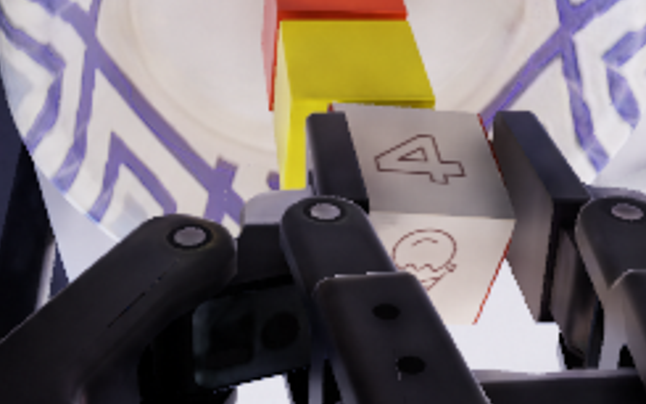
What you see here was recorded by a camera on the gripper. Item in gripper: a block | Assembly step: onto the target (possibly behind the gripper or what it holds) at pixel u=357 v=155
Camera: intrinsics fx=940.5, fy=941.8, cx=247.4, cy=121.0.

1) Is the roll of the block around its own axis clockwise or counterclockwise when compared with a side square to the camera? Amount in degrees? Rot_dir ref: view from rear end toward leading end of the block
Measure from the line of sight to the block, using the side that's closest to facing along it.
23° clockwise

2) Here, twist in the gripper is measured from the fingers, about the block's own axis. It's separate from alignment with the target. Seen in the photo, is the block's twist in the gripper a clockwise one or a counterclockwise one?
It's a clockwise twist.

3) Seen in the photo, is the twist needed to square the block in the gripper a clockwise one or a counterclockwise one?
It's a counterclockwise twist.

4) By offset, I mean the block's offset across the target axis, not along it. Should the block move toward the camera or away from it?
away

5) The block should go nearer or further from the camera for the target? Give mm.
Further, 3.5 mm.

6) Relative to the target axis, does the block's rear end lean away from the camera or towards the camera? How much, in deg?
1° towards

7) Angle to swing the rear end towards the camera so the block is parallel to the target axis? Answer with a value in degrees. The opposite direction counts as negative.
-1

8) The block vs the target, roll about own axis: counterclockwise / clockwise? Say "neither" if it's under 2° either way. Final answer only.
Clockwise

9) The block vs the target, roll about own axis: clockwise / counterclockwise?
Clockwise

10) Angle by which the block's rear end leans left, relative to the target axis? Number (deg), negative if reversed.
0
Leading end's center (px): (388,161)
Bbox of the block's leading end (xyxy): [303, 100, 479, 216]
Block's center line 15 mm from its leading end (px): (401,215)
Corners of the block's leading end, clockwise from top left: (327,100), (479,111), (443,216), (303,208)
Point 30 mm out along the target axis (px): (380,264)
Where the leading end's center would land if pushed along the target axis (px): (382,136)
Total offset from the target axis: 0.0068 m
